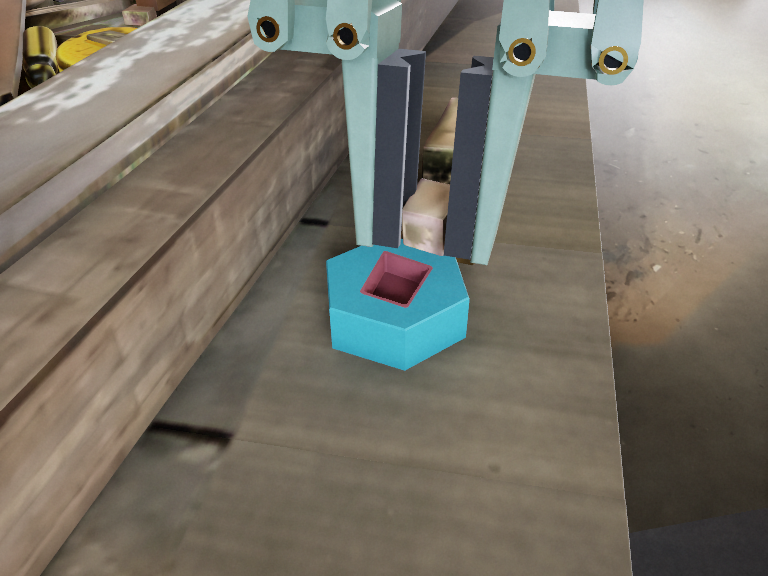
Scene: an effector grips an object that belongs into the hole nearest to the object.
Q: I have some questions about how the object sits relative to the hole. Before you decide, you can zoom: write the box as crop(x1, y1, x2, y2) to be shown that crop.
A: crop(340, 130, 590, 380)
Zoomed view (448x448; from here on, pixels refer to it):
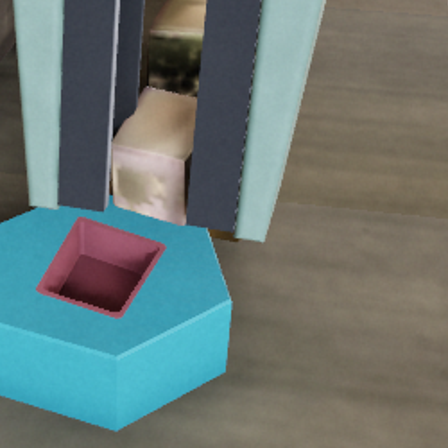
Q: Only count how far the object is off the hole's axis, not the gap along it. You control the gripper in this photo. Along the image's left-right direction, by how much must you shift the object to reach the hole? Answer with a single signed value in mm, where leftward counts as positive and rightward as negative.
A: +11.1 mm
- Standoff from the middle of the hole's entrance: 16.2 mm
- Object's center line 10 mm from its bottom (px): [166, 133]
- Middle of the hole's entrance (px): [98, 264]
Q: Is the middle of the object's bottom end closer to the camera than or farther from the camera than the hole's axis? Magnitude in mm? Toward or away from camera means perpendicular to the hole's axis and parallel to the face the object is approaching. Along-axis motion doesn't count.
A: 2.1 mm farther
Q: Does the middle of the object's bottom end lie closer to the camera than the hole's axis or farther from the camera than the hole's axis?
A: Farther
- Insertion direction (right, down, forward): [0.01, 0.78, 0.62]
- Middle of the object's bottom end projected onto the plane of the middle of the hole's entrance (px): [161, 259]
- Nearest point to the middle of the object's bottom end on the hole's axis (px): [98, 189]
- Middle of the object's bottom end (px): [164, 183]
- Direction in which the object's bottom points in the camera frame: [0.01, 0.76, 0.65]
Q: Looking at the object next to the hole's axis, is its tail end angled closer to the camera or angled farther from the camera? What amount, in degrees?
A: 2 deg closer
